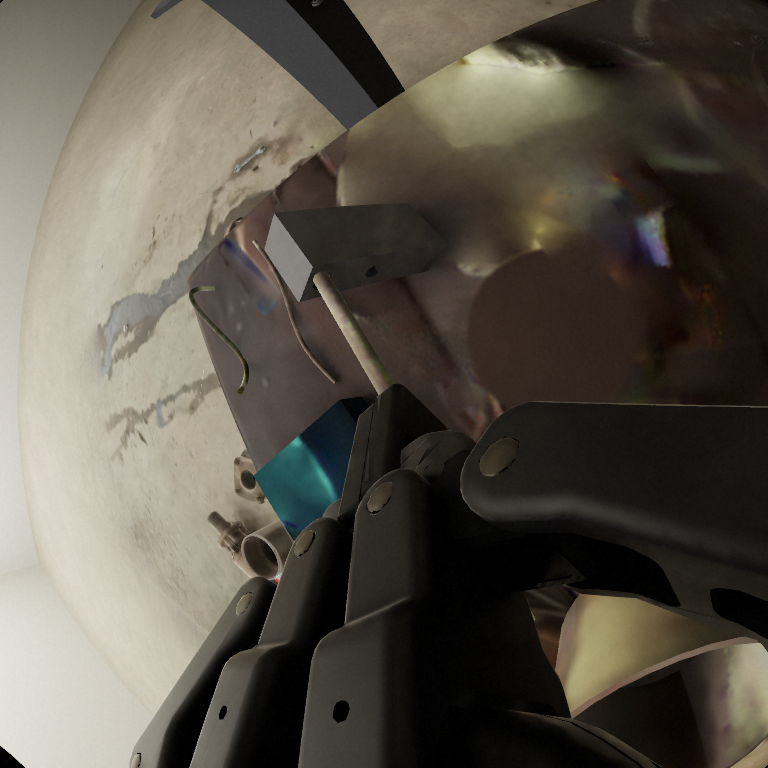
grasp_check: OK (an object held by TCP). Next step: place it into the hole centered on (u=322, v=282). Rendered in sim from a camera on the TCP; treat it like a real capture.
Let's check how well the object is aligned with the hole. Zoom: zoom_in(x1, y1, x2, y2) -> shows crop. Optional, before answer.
zoom_in(230, 220, 370, 360)
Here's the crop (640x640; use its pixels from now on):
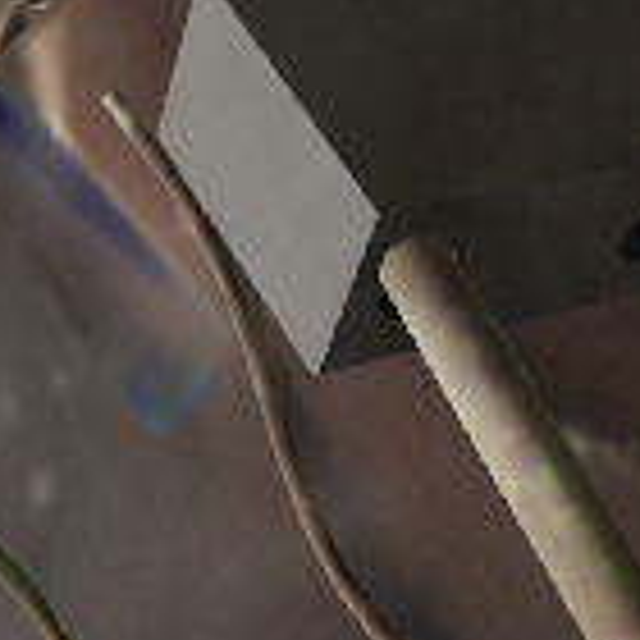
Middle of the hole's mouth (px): (421, 285)
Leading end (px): (414, 262)
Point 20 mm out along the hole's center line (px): (557, 477)
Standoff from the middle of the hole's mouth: 3 mm
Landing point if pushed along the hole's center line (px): (392, 231)

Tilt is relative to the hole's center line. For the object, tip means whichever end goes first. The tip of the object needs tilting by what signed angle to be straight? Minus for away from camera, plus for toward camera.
+10°

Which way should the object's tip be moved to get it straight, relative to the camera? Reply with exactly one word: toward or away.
toward

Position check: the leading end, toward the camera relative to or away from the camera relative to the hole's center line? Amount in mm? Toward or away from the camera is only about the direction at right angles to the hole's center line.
Toward, 9 mm

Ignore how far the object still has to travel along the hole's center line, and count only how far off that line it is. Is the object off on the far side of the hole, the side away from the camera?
No

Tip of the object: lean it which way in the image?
Left

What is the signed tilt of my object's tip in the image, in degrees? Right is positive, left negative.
4°
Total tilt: 11 degrees
